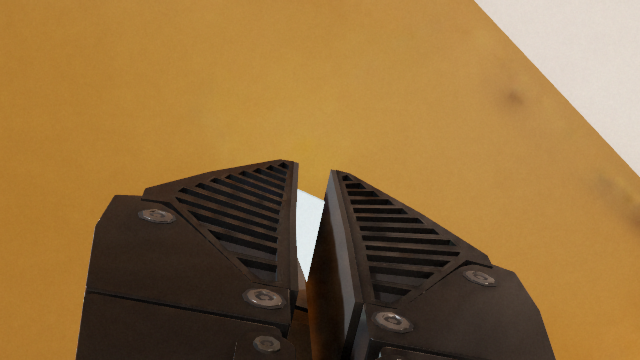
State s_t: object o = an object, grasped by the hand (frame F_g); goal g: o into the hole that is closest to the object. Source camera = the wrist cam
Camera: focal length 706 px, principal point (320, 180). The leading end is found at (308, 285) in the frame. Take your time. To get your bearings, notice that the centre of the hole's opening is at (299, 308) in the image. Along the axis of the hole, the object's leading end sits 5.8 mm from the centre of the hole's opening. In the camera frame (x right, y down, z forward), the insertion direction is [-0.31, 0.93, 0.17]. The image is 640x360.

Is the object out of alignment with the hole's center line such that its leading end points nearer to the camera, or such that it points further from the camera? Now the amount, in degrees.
Further, 4 degrees
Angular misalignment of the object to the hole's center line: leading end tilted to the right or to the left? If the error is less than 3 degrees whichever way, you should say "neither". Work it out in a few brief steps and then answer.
Leading end at (308, 285)
20 mm back along its center line: (300, 199)
If it were straight, that would be at (336, 203)
The difference has a component of 35.1 px to the left
At about 4.55 px/mm, that's 35.1 / 4.55 = 7.7 mm
Its tail end leans asin(7.7 / 20) = 23° that way, so its leading end points to the right
So: Right
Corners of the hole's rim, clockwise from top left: (285, 302), (313, 310), (314, 314), (285, 306)
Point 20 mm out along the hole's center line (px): (327, 226)
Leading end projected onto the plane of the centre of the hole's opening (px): (300, 308)
